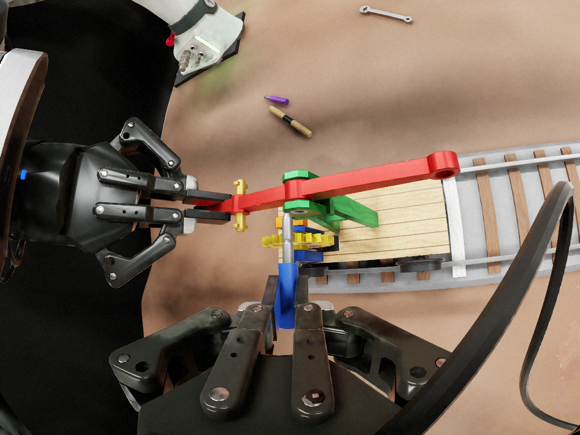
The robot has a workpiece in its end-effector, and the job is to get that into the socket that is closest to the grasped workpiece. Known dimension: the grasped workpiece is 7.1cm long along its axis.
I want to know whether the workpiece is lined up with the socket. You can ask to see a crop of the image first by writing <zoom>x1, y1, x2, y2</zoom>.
<zoom>240, 180, 340, 280</zoom>
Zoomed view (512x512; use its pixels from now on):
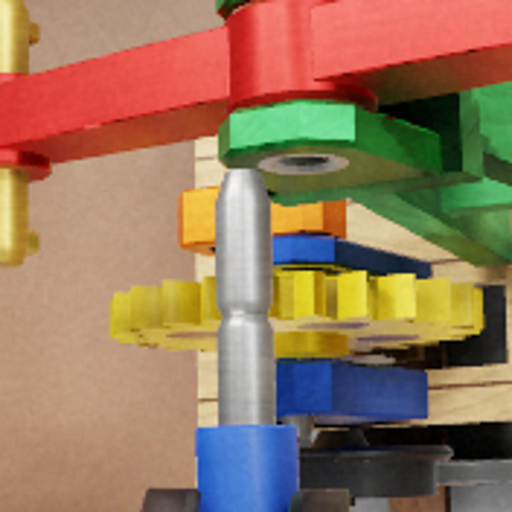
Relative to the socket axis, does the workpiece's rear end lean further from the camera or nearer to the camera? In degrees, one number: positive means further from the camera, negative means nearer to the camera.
-1
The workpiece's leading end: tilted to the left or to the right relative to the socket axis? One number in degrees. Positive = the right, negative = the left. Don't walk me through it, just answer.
0
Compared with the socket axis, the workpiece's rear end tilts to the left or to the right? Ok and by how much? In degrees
0°
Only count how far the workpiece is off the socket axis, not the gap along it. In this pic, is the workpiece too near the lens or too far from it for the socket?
Too near
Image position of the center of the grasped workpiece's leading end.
(242, 172)
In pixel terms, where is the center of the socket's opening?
(303, 163)
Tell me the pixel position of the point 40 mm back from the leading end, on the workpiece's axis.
(248, 498)
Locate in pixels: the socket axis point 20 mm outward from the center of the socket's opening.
(307, 316)
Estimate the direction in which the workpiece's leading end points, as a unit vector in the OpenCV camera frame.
[-0.02, -0.98, 0.21]
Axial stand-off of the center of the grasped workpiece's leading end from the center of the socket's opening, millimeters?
3.0 mm
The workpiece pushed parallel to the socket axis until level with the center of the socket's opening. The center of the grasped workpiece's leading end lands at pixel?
(242, 149)
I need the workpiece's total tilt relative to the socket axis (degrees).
1°
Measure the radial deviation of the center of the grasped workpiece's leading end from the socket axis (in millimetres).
11.5 mm
